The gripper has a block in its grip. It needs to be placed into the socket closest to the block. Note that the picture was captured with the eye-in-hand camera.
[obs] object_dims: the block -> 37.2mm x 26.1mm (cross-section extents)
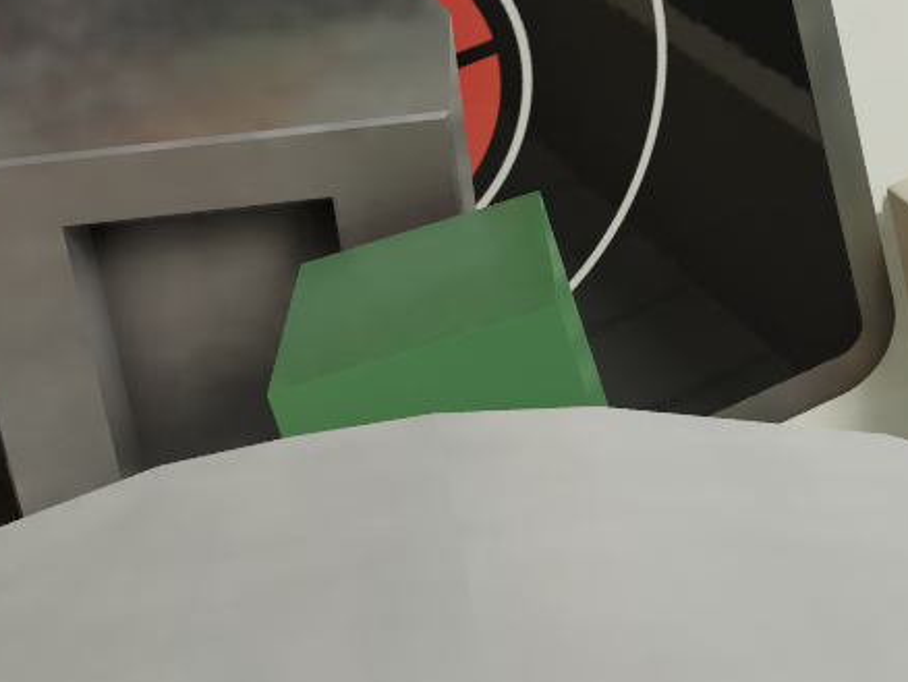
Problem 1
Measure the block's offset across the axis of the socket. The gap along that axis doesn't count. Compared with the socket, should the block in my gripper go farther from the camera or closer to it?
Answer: It should go farther from the camera.
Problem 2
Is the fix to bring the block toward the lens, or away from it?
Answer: Away from the lens, 7.1 mm.
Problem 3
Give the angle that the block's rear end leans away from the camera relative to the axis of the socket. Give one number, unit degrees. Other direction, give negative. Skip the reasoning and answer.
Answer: -13
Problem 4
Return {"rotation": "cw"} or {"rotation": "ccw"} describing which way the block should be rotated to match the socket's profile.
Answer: {"rotation": "cw"}
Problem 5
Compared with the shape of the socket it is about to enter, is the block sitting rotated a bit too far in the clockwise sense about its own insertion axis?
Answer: No
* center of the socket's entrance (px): [228, 370]
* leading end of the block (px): [473, 387]
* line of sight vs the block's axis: 21°
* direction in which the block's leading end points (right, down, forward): [-0.03, -0.20, 0.98]
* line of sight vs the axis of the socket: 34°
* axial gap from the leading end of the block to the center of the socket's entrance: 10.4 mm
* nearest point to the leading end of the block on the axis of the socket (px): [218, 423]
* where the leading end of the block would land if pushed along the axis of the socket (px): [472, 335]
